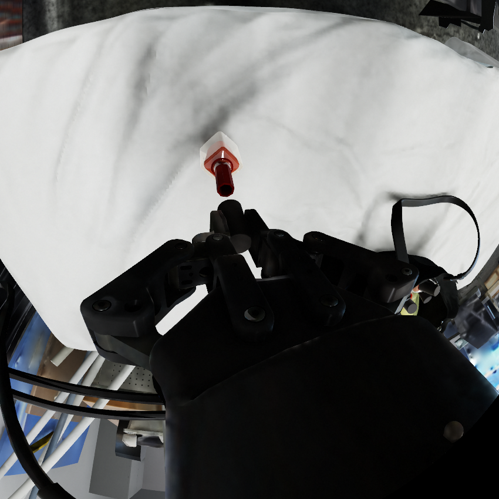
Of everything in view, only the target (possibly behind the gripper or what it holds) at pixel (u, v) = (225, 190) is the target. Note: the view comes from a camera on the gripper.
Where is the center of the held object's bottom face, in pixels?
(229, 209)
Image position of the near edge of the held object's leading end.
(227, 199)
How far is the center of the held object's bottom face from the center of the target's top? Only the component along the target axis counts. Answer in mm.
15.2 mm
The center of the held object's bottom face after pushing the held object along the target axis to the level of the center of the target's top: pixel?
(227, 195)
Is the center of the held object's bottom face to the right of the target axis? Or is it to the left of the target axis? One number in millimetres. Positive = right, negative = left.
0.6
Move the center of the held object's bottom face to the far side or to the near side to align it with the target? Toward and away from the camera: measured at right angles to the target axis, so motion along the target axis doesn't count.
near side
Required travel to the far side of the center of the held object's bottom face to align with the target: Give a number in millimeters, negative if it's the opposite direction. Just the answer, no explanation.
-5.4
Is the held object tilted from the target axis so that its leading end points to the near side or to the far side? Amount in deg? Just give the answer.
far side, 1.2 degrees
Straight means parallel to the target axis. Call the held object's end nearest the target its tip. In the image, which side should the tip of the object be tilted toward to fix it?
Right
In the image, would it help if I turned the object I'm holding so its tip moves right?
Yes
